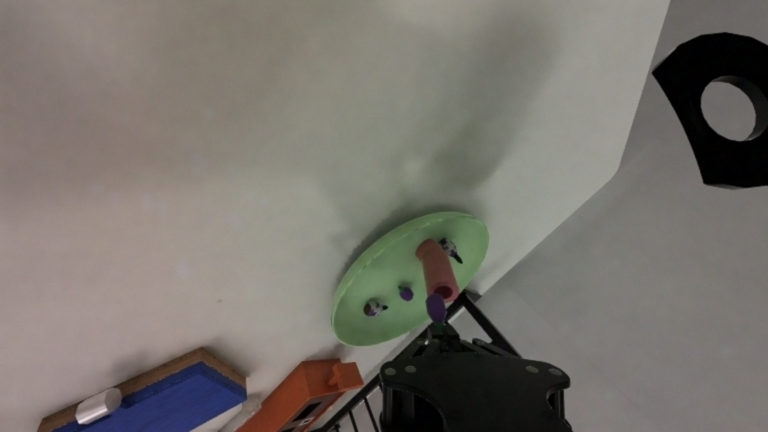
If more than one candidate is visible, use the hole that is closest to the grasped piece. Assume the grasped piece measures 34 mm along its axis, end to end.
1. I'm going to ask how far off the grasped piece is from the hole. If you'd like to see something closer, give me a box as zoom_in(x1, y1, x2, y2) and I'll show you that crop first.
zoom_in(370, 280, 470, 380)
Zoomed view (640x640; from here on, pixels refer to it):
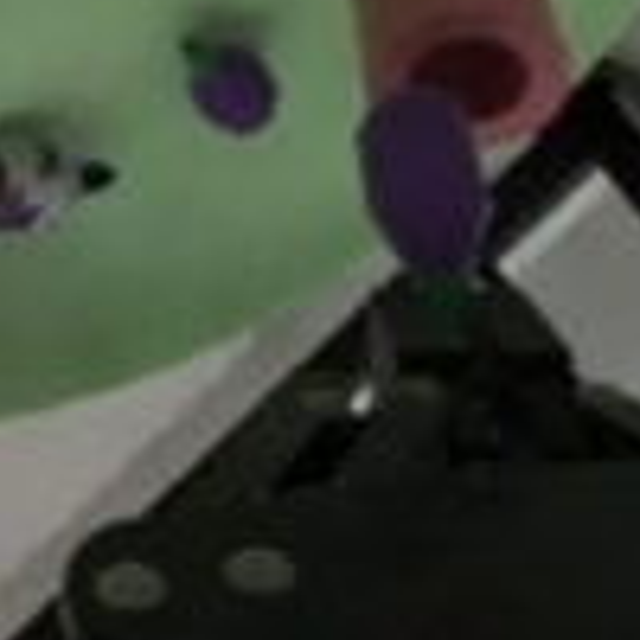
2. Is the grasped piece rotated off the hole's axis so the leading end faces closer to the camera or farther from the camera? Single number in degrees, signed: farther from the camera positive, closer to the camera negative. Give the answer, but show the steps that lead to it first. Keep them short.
If it were straight, the grasped piece would be seen about 49° from end-on
It's seen about 56° from end-on
Its rear end leans 56 - 49 = 7° farther from the camera, so its leading end points closer to the camera
Answer: -7
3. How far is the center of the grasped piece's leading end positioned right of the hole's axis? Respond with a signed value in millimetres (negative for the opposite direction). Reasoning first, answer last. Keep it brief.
Leading end at [408, 110], hole at [468, 82]
Gap along the axis ≈ 11.2 mm
Pushed straight in, it lands at [395, 45]
Its miss has a component of 62.7 px left
Scale that way ≈ 7.33 px/mm
Offset = 62.7 / 7.33 = 8.6 mm
Answer: -8.6
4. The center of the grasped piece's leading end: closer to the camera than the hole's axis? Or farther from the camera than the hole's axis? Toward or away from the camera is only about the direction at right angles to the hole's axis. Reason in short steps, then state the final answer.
Leading end at [408, 110], hole at [468, 82]
Gap along the axis ≈ 11.2 mm
Pushed straight in, it lands at [395, 45]
Its miss has a component of 48.4 px closer to the camera
Scale that way ≈ 5.16 px/mm
Offset = 48.4 / 5.16 = 9.4 mm
Answer: Closer
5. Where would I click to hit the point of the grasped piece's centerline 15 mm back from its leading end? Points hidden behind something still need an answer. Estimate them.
[430, 216]
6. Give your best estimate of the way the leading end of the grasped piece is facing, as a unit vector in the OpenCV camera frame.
[-0.01, -0.60, 0.80]
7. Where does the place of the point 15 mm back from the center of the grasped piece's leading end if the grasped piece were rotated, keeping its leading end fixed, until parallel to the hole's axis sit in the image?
[427, 207]
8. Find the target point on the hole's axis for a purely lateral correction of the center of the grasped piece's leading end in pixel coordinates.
[484, 147]
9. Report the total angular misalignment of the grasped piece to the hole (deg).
7
